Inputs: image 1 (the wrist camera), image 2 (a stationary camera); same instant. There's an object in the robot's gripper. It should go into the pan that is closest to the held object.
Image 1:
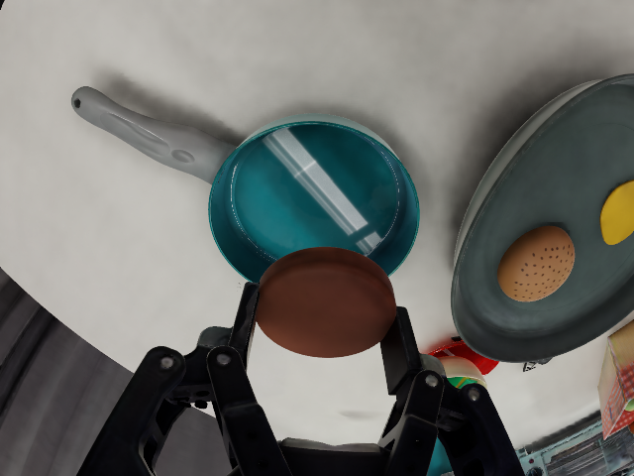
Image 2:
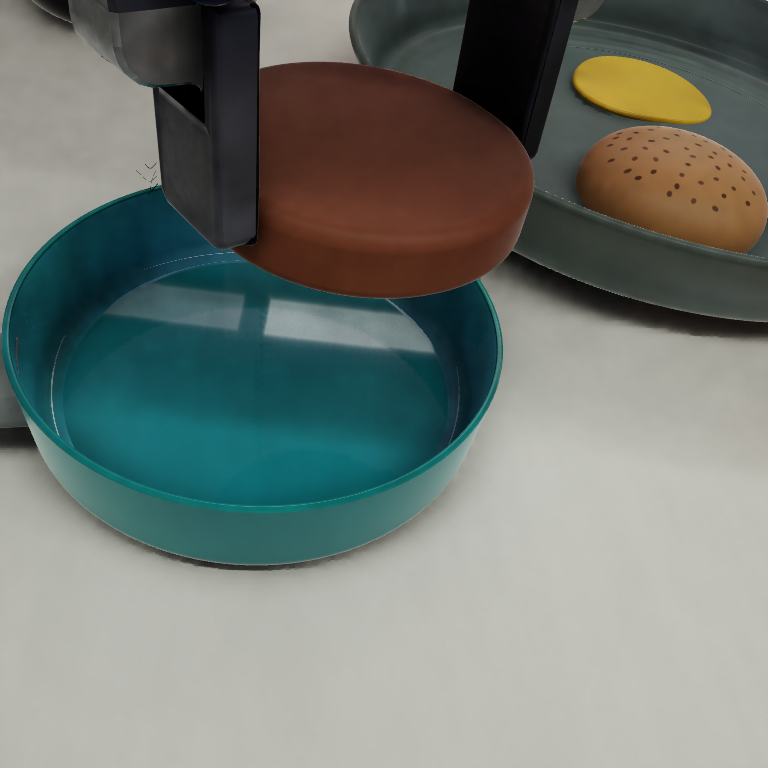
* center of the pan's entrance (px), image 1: (312, 227)
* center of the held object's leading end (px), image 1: (326, 298)
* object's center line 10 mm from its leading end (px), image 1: (325, 315)
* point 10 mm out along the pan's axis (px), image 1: (311, 239)
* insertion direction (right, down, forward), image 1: [0.04, -0.59, 0.81]
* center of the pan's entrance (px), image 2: (266, 307)
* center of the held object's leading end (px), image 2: (358, 197)
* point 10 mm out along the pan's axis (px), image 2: (267, 274)
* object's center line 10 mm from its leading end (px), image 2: (364, 152)
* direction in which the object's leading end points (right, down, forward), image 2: [-0.15, 0.68, 0.72]
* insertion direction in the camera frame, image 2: [-0.14, 0.68, 0.72]
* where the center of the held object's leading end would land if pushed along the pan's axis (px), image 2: (340, 327)
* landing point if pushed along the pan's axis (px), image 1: (327, 252)

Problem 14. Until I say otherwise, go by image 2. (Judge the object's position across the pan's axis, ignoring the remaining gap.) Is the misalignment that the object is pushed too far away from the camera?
No
